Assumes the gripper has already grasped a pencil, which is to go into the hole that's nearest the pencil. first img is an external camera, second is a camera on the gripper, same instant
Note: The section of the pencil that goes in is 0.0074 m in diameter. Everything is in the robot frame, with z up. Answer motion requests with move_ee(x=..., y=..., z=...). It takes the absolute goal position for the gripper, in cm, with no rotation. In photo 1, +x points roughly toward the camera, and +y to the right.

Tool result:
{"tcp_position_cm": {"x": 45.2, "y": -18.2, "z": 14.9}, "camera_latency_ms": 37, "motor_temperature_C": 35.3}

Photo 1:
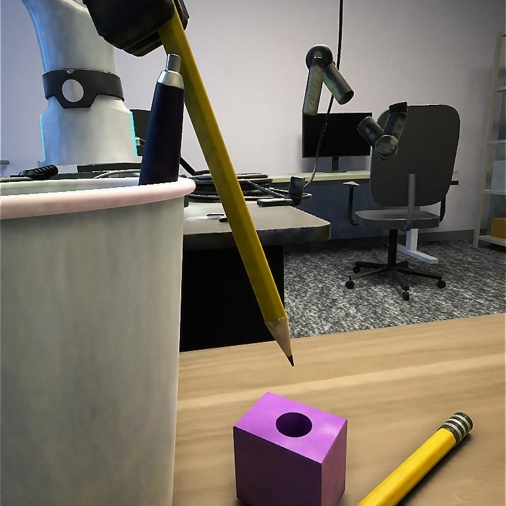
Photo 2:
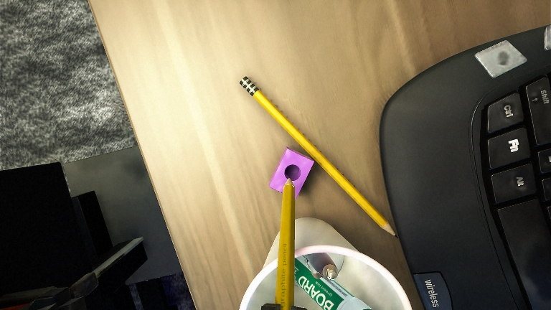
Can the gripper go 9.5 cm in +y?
move_ee(x=45.2, y=-8.7, z=14.9)
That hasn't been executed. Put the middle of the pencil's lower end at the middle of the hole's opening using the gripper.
move_ee(x=45.5, y=-18.2, z=12.9)
